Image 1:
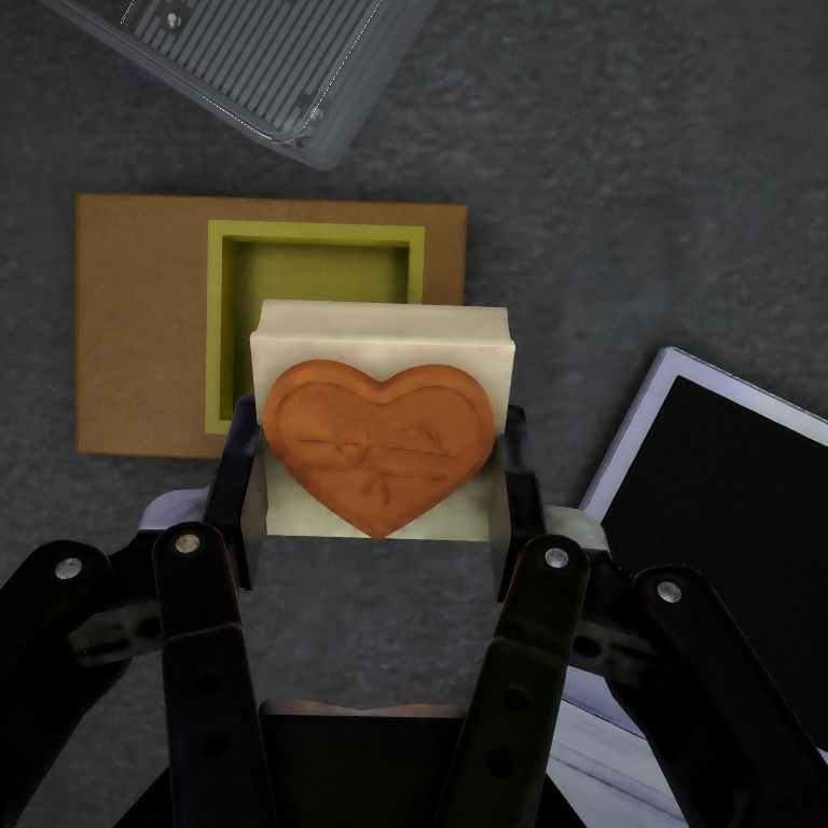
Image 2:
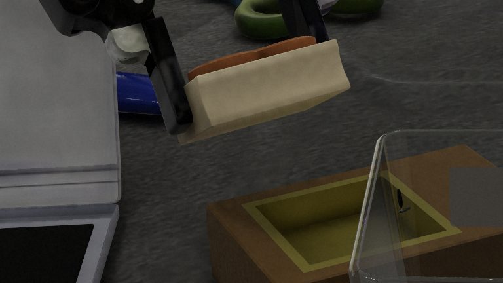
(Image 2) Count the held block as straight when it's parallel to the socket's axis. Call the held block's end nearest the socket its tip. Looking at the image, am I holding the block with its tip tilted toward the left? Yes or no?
No
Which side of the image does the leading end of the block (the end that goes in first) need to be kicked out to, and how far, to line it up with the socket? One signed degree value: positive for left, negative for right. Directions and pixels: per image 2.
13°
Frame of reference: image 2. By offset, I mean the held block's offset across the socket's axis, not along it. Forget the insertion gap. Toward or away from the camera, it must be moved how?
Toward the camera
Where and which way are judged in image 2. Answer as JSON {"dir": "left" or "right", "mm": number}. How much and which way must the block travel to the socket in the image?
{"dir": "right", "mm": 28}
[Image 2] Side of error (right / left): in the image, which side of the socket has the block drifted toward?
Left
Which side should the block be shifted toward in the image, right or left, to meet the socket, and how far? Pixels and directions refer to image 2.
Right, 28 mm
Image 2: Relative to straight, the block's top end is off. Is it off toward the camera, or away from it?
away
